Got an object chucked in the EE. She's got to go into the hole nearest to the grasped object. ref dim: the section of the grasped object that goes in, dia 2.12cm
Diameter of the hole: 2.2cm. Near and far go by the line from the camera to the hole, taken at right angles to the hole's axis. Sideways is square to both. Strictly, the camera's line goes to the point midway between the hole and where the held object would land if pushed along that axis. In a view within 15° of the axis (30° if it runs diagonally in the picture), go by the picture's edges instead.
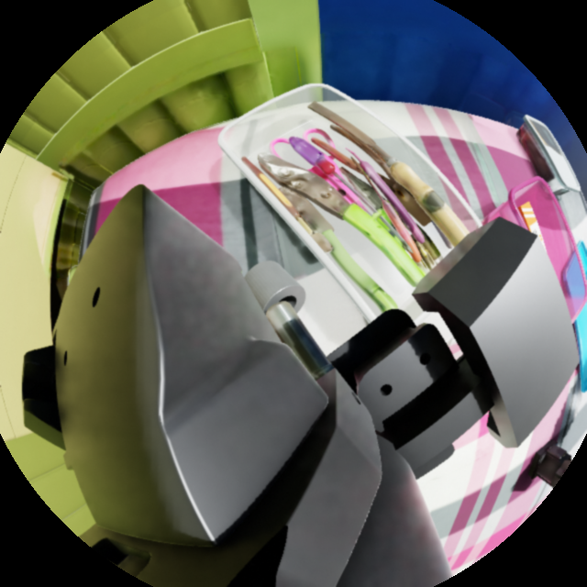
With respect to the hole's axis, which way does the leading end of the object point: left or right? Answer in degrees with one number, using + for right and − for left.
7

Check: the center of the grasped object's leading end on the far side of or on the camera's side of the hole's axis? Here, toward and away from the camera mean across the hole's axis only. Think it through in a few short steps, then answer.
Leading end at (277, 309), hole at (285, 306)
Gap along the axis ≈ 2.9 mm
Pushed straight in, it lands at (275, 307)
Its miss has a component of 5.9 px towards the camera
Scale that way ≈ 0.73 px/mm
Offset = 5.9 / 0.73 = 8.1 mm
=> Camera's side

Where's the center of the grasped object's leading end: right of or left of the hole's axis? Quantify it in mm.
Left, 6.1 mm
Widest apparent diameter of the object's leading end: 27 px
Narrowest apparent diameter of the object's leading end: 13 px
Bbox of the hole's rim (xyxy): [273, 295, 296, 317]
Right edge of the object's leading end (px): (288, 302)
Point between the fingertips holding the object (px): (326, 390)
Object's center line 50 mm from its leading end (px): (312, 364)
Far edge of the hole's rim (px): (290, 312)
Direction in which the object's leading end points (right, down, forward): [-0.50, -0.71, 0.50]
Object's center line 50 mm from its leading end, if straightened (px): (318, 357)
